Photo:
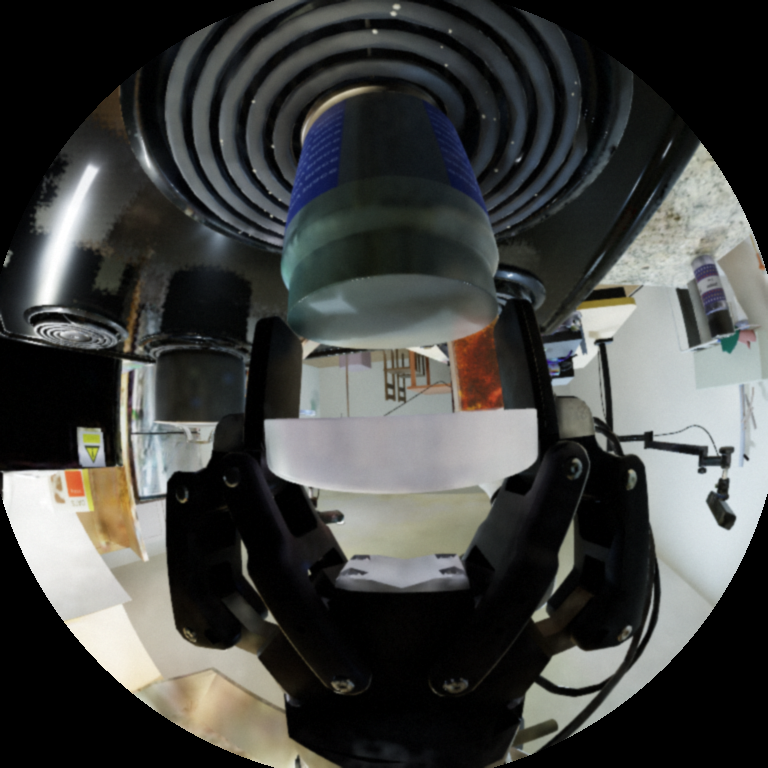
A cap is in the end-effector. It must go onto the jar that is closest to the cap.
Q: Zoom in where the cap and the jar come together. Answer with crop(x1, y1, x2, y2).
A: crop(150, 50, 600, 500)
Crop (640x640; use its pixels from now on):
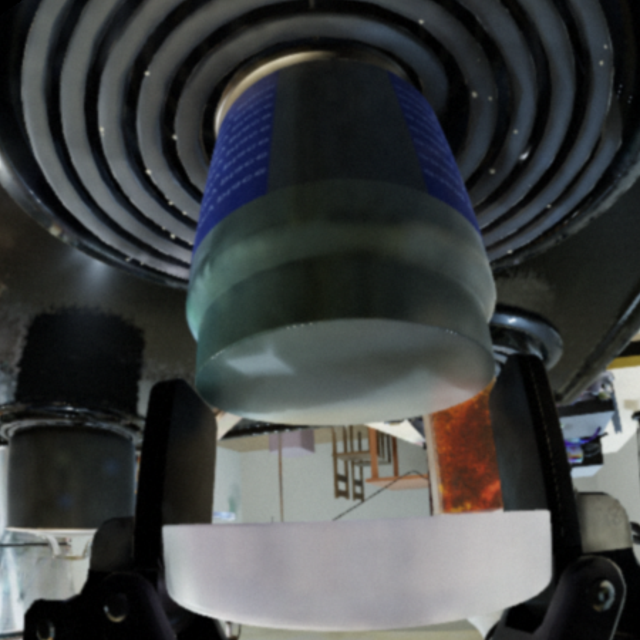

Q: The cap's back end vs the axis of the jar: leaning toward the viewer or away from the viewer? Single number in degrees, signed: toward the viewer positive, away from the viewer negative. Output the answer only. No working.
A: +1

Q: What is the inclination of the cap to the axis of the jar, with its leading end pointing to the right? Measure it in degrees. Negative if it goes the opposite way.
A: +1

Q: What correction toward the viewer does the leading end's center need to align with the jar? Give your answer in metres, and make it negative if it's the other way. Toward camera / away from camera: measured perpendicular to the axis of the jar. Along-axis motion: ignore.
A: -0.0041

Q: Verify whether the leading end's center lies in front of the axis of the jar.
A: Yes

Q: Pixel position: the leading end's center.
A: (354, 521)

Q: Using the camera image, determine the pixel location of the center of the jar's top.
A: (345, 391)

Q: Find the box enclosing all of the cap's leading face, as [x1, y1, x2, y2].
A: [163, 509, 549, 524]

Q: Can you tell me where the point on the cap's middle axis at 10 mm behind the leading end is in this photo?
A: (356, 577)

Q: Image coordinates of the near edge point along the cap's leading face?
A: (356, 516)

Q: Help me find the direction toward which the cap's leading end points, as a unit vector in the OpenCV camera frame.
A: [-0.02, -0.99, 0.13]

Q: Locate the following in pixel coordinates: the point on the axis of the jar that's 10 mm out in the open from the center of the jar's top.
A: (347, 441)

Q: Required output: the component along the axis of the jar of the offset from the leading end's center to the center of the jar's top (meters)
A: 0.0253 m

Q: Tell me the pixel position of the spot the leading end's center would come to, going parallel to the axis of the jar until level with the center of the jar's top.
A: (347, 384)
